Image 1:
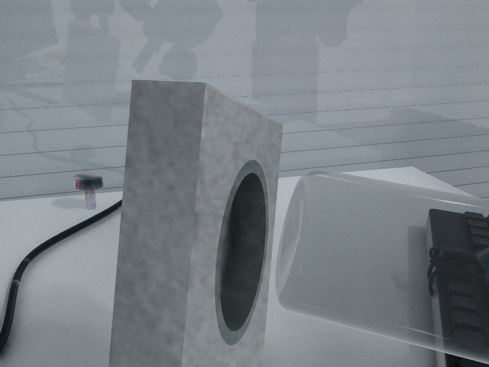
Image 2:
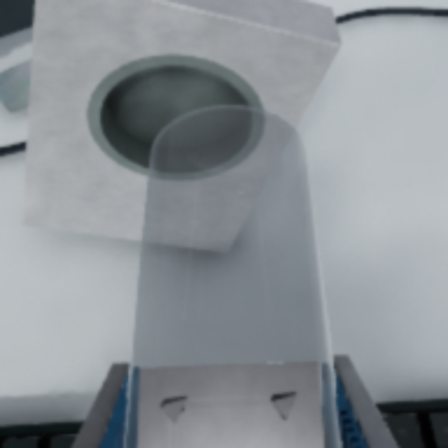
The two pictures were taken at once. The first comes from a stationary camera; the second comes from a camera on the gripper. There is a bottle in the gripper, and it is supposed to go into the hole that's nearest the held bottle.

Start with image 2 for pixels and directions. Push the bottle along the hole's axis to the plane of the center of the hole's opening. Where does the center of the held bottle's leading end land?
[227, 124]

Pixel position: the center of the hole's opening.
[177, 124]

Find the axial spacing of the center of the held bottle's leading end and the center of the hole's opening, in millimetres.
14.0 mm

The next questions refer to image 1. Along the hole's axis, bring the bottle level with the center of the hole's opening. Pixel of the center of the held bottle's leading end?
[259, 232]

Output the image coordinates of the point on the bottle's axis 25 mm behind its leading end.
[348, 249]

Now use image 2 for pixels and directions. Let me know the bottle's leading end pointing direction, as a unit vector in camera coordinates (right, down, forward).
[-0.02, -0.80, 0.61]

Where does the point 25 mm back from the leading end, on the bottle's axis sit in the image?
[229, 202]

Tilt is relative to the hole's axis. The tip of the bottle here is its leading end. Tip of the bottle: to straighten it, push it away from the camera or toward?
Away

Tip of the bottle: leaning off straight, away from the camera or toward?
Toward

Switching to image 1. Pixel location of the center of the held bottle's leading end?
[290, 236]

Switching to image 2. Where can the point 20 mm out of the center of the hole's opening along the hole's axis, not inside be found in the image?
[175, 160]

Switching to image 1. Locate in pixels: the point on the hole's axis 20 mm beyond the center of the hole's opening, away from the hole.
[294, 257]

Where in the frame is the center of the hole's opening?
[245, 251]

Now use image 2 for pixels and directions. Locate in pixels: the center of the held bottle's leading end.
[228, 149]

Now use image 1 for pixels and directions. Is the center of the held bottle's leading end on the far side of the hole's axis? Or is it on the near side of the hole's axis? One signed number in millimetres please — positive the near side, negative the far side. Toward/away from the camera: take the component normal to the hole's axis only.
-19.7
